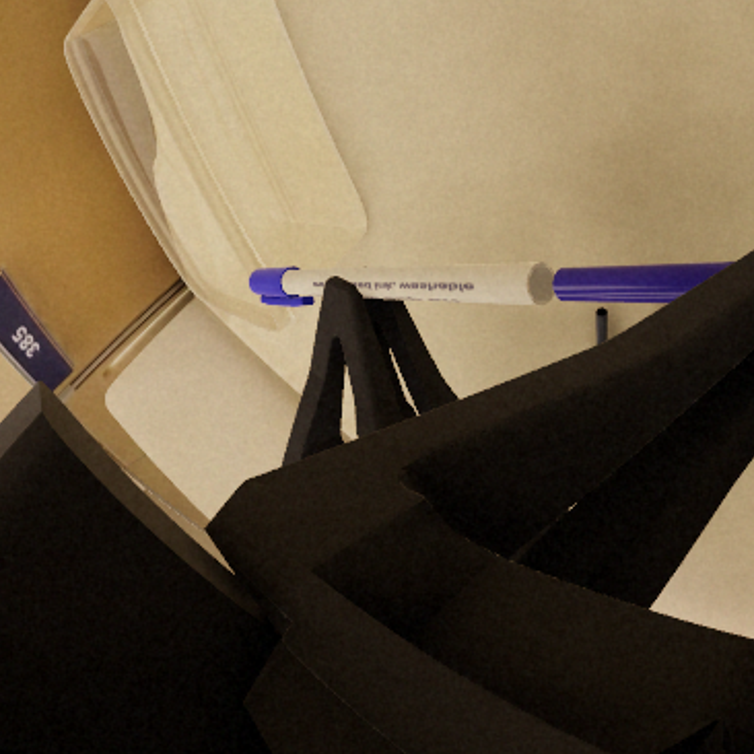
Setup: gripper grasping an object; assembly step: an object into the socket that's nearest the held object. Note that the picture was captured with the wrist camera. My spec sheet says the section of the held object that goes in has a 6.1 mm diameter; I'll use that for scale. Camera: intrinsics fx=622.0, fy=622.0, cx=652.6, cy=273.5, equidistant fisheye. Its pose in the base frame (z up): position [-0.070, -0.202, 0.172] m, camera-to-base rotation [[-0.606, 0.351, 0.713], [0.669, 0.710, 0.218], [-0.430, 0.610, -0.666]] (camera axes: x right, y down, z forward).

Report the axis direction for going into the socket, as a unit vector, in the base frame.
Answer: [0.90, -0.43, -0.01]

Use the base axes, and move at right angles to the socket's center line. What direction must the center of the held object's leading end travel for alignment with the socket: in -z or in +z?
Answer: -z

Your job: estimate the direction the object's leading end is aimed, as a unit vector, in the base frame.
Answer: [0.91, -0.43, 0.00]

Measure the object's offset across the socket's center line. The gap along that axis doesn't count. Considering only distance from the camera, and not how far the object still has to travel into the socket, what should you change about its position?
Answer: Move it farther from the camera

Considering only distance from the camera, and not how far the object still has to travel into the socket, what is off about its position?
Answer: It is too close to the camera

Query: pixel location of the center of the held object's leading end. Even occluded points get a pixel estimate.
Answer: (564, 284)

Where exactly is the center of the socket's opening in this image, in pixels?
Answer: (541, 283)

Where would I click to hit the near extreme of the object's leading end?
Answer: (552, 284)

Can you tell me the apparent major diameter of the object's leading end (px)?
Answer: 34 px

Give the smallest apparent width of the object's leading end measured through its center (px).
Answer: 22 px

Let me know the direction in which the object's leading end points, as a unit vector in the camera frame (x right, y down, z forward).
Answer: [-0.83, 0.02, 0.55]

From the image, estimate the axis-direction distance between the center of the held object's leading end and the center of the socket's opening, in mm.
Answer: 8.9 mm

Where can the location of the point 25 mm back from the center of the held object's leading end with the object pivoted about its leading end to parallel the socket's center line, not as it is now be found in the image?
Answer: (686, 284)

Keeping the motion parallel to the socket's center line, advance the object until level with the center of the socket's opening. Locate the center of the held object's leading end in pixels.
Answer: (528, 284)
